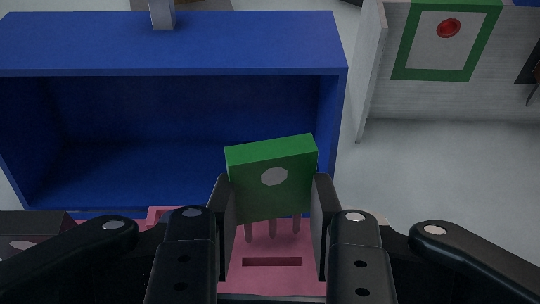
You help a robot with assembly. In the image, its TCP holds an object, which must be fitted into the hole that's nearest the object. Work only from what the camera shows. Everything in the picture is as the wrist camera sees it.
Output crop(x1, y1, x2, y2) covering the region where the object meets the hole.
crop(180, 130, 340, 290)
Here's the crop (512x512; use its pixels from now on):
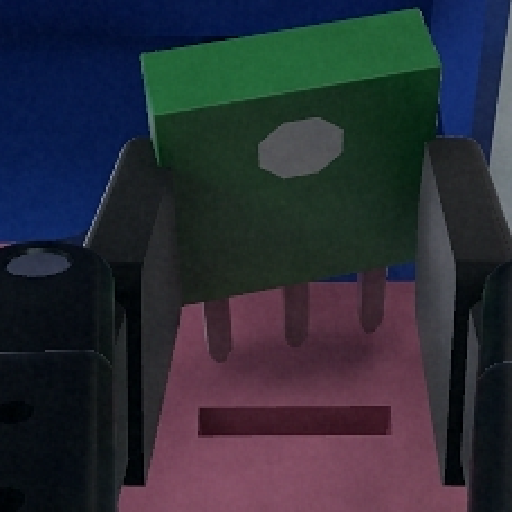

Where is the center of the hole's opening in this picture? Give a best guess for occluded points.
[295, 421]

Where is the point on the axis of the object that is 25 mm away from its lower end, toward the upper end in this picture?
[293, 229]

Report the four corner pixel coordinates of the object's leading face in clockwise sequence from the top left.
[213, 354], [373, 322], [377, 334], [215, 366]

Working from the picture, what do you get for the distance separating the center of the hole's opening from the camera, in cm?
18.2 cm

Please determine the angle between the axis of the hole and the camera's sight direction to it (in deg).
25

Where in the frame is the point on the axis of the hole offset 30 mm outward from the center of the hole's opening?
[296, 301]

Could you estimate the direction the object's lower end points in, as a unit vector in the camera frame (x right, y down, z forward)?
[0.01, 0.69, 0.73]

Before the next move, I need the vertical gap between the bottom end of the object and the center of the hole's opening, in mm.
2.7

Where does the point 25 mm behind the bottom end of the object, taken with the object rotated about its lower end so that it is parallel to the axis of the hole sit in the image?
[296, 240]

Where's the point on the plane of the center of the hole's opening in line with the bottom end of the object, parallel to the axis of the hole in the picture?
[295, 354]

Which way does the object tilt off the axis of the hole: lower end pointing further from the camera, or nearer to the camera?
Nearer

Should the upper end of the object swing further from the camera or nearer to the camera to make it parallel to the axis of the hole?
Nearer

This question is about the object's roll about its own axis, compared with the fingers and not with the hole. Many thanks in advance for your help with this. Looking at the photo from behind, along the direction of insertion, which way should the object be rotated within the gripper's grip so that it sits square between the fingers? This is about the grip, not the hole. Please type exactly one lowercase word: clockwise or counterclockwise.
clockwise

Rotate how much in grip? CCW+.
-14°

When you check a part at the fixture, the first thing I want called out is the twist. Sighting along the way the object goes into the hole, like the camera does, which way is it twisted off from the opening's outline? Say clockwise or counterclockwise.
counterclockwise

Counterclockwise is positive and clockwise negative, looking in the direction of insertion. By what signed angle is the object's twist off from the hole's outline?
+12°

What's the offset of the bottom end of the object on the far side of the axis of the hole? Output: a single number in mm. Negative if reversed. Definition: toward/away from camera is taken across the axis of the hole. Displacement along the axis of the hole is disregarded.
+9.5

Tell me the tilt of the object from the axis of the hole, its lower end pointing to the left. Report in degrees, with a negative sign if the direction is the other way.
-1

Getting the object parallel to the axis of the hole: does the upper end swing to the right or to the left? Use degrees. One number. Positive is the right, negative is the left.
+1
